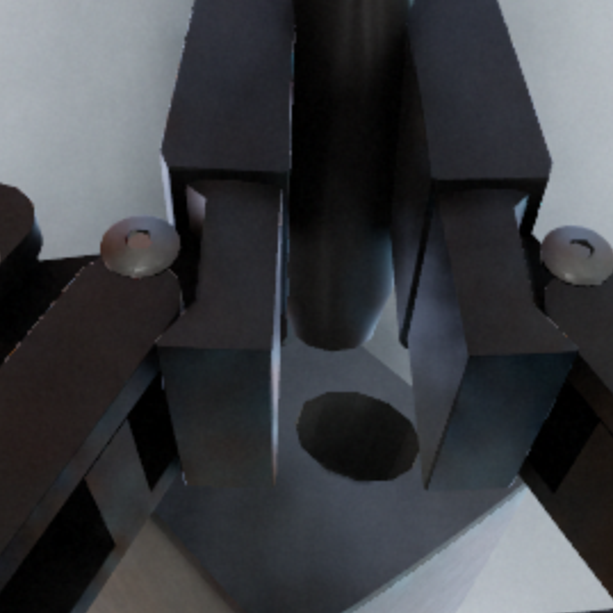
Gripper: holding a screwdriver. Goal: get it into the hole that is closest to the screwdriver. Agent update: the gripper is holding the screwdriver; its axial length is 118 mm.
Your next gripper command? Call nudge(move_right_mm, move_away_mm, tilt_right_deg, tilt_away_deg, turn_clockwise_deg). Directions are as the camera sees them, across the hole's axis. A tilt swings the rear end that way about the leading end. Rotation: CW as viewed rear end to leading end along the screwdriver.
nudge(5.6, -0.5, 10, 7, 0)
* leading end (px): [332, 330]
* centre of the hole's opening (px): [358, 434]
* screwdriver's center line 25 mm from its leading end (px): [346, 87]
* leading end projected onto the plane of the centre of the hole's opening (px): [306, 413]
